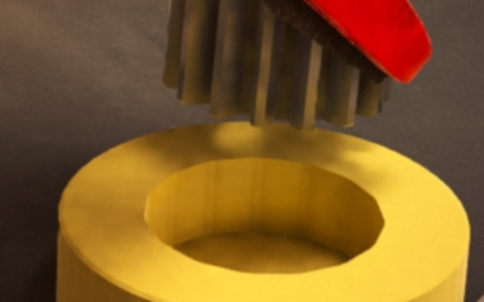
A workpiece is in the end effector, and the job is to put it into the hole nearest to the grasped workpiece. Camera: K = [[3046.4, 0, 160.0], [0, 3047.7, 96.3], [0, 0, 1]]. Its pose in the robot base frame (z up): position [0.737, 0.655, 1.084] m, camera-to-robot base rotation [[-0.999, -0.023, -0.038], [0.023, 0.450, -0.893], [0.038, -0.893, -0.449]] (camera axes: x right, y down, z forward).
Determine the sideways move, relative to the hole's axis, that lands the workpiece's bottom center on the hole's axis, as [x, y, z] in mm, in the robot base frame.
[3.1, 28.7, 0.0]
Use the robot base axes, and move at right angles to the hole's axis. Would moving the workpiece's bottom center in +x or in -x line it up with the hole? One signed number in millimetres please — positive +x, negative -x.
+3.1
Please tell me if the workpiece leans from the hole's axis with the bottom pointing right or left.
Left
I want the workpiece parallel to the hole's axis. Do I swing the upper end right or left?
Left
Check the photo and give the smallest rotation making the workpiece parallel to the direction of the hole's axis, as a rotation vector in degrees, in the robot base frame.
[-5, 3, 0]
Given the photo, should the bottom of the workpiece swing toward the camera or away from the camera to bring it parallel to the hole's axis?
Away
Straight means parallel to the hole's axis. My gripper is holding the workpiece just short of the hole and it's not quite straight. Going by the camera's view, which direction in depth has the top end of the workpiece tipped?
Away from the camera
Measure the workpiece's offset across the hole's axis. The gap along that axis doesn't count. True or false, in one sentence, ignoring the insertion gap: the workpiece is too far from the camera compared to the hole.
True, it is too far from the camera.
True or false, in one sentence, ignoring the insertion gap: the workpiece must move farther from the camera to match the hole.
False, it must not move farther from the camera.
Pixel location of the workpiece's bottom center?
(275, 88)
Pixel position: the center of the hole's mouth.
(264, 214)
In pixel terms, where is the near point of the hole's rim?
(260, 274)
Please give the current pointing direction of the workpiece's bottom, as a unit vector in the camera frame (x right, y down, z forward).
[-0.08, 0.93, 0.36]
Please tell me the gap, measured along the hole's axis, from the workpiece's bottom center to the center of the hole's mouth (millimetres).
10.9
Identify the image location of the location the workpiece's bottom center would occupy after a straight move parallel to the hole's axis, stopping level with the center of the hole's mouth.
(272, 140)
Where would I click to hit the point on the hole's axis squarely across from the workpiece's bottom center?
(267, 160)
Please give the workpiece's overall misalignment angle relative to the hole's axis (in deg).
6
